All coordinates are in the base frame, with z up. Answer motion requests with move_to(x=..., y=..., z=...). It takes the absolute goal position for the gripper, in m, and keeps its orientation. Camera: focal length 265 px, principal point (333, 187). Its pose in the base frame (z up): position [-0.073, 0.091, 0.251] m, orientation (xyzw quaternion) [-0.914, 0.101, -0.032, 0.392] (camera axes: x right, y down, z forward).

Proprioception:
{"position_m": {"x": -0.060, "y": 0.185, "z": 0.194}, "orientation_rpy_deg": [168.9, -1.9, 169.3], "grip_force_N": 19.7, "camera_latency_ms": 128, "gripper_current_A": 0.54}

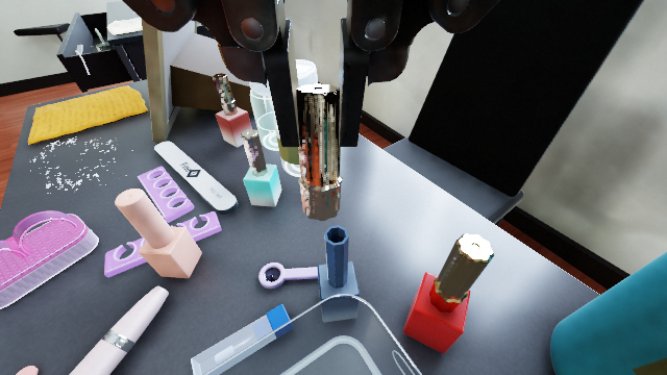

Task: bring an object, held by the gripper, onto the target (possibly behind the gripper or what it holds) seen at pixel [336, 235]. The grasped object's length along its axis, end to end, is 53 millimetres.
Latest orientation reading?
[168.9, -1.9, 169.3]
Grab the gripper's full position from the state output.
{"x": -0.060, "y": 0.185, "z": 0.194}
